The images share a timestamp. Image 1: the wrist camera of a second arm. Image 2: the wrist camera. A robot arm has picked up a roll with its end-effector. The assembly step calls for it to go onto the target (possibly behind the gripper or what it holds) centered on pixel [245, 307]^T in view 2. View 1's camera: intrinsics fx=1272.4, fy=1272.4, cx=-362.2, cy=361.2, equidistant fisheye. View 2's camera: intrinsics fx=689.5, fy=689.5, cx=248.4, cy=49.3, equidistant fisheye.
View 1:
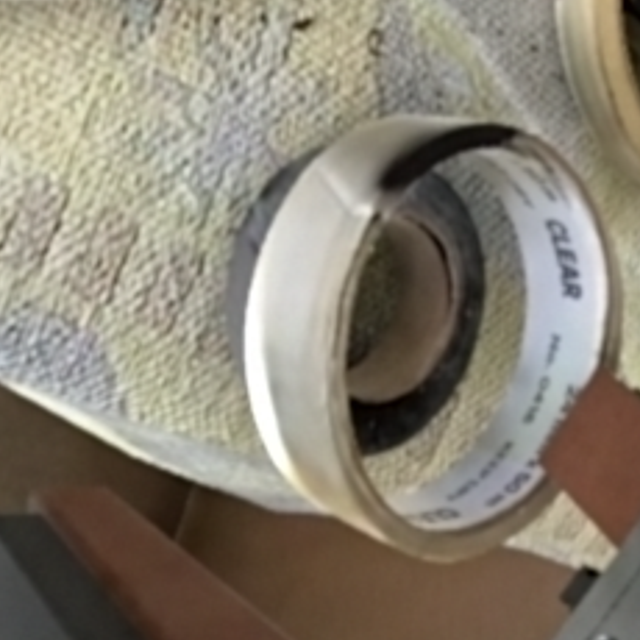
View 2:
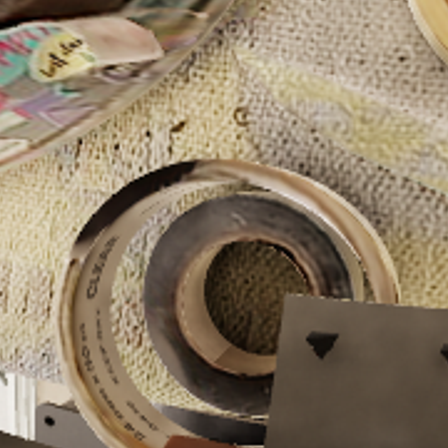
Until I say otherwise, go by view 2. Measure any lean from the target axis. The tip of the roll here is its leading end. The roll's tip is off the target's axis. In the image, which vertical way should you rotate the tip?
Up
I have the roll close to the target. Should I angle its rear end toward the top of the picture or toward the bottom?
Bottom
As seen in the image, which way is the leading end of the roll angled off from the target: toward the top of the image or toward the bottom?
bottom
